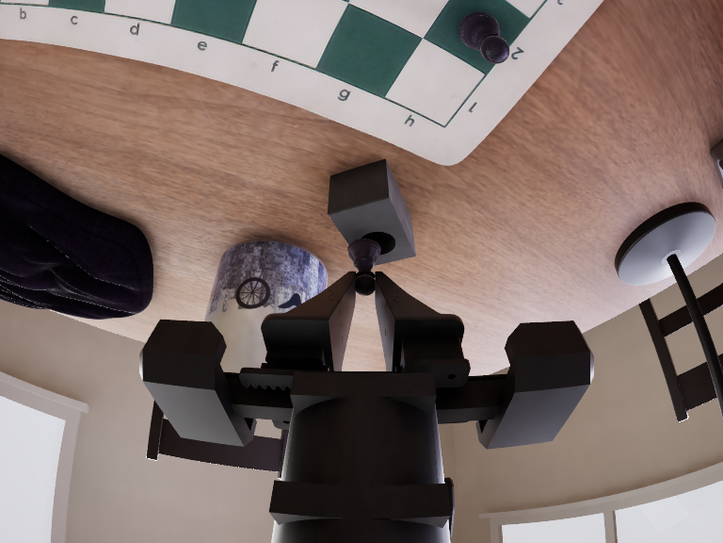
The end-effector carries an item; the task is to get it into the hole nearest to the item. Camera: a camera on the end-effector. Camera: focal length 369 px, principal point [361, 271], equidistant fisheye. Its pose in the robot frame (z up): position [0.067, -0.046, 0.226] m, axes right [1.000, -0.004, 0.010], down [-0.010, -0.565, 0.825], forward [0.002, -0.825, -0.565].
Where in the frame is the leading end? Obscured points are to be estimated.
[364, 249]

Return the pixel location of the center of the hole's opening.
[377, 243]

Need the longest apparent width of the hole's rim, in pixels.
37 px

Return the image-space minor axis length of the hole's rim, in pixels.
23 px

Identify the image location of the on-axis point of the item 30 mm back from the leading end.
[365, 291]

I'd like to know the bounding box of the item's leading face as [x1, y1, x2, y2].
[347, 238, 380, 259]

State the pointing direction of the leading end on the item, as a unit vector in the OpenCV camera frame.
[-0.02, -0.82, 0.57]

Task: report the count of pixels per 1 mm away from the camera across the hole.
1.0

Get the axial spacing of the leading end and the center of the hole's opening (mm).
7.1 mm

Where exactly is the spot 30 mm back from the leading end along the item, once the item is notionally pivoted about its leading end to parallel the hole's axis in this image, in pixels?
[364, 292]

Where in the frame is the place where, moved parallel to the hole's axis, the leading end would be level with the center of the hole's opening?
[363, 239]

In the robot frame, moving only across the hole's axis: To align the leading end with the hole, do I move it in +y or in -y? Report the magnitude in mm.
-y, 4.1 mm

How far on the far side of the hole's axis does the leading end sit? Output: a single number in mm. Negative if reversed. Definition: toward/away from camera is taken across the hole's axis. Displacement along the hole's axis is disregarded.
-4.4

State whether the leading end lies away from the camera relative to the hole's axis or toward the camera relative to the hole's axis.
toward

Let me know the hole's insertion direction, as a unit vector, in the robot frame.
[0.00, 0.00, -1.00]

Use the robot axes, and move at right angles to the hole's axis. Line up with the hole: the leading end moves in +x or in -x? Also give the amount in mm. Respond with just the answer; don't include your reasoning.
+x, 8.3 mm

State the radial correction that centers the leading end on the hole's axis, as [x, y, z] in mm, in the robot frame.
[8.3, -4.1, 0.0]

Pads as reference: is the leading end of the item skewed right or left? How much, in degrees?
left, 2.1°

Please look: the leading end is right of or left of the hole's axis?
left

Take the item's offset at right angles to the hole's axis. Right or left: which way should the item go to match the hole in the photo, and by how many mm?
Right, 8.1 mm

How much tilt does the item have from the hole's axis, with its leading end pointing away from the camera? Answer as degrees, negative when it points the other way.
+0.5

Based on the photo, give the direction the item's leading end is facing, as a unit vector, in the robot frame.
[-0.01, -0.01, -1.00]

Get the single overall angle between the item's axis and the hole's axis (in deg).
0.7°
